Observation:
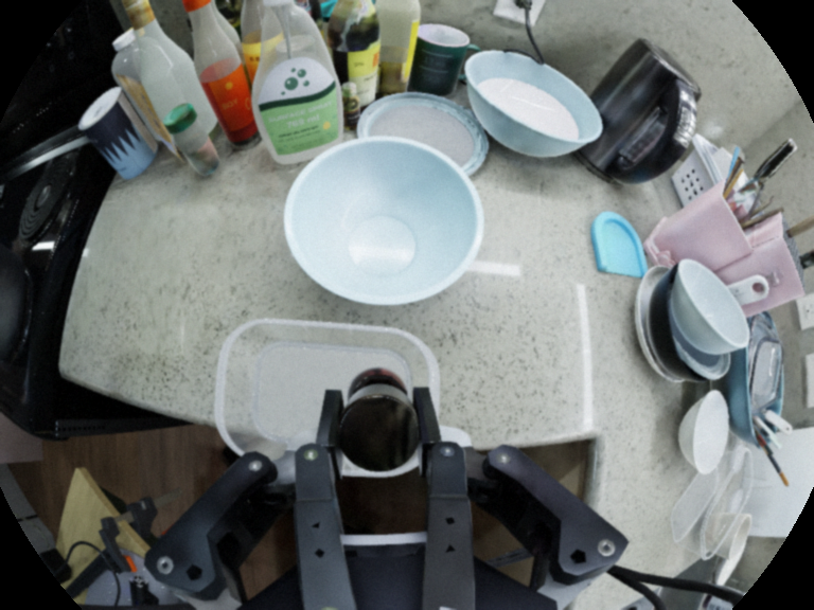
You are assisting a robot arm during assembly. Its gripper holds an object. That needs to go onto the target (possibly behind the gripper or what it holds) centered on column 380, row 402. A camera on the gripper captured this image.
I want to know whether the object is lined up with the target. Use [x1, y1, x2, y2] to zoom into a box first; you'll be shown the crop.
[300, 310, 460, 470]
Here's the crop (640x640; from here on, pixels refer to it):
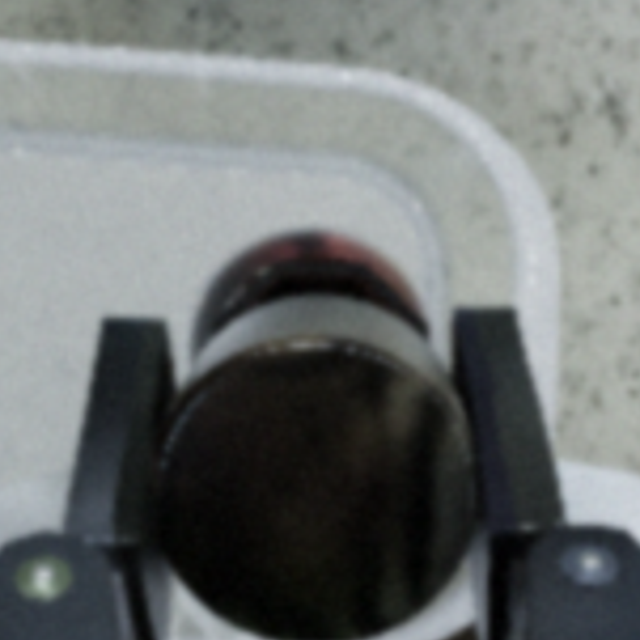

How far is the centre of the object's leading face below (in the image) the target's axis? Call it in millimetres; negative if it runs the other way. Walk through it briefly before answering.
Leading end at [318, 434], target at [320, 369]
Gap along the axis ≈ 6.8 mm
Pushed straight on, it lands at [317, 428]
Its miss has a component of 59.8 px toward the bottom of the picture
Scale that way ≈ 7.9 px/mm
Offset = 59.8 / 7.9 = 7.6 mm
=> 7.6

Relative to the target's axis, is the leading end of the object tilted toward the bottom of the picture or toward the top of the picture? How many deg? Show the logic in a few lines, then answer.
Leading end at [318, 434]
20 mm back along its center line: [316, 486]
If it were straight, that would be at [322, 453]
The difference has a component of 33.7 px toward the bottom of the picture
At about 9.43 px/mm, that's 33.7 / 9.43 = 3.6 mm
Its back end leans asin(3.6 / 20) = 10° that way, so its leading end points toward the top of the picture
=> Up, 10°
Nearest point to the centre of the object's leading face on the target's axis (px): [321, 371]
